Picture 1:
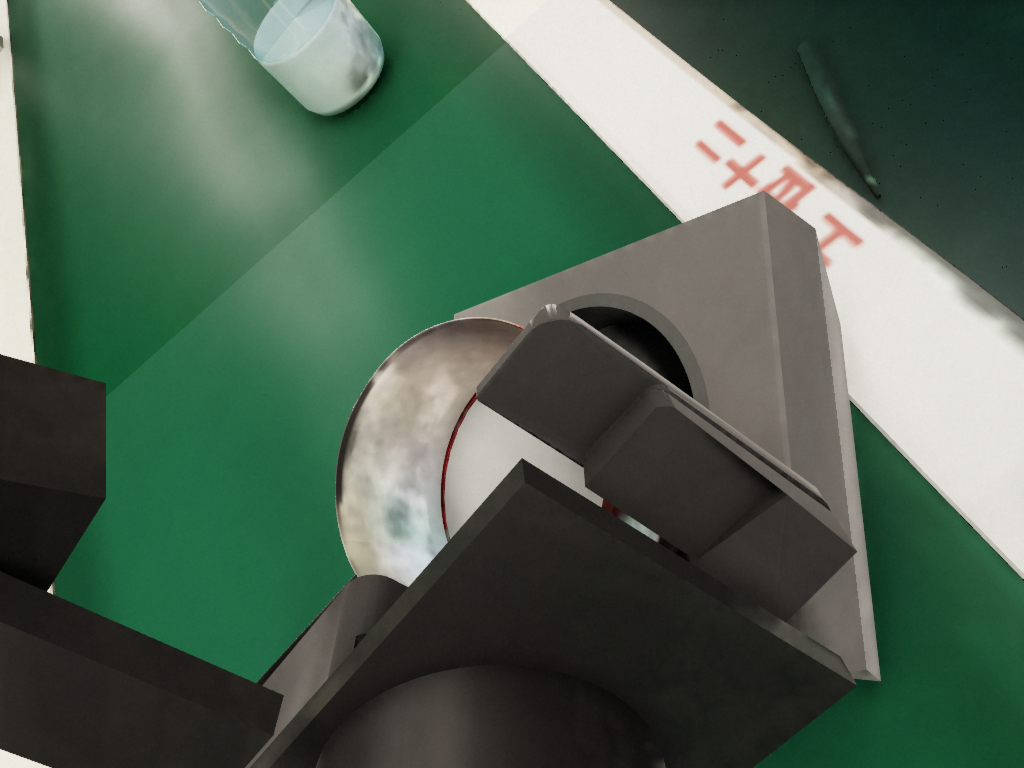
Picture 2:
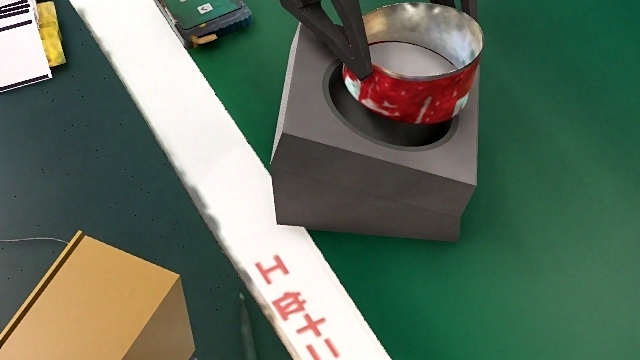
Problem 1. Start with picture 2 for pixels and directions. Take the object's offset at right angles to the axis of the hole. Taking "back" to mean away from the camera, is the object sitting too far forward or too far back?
too far back

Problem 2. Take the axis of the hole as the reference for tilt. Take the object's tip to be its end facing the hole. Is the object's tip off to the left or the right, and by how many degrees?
The right, 6°

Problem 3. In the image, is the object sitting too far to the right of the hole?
Yes

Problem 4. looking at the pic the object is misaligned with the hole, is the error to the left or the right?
to the right

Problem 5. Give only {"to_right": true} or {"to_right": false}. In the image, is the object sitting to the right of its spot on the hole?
{"to_right": true}
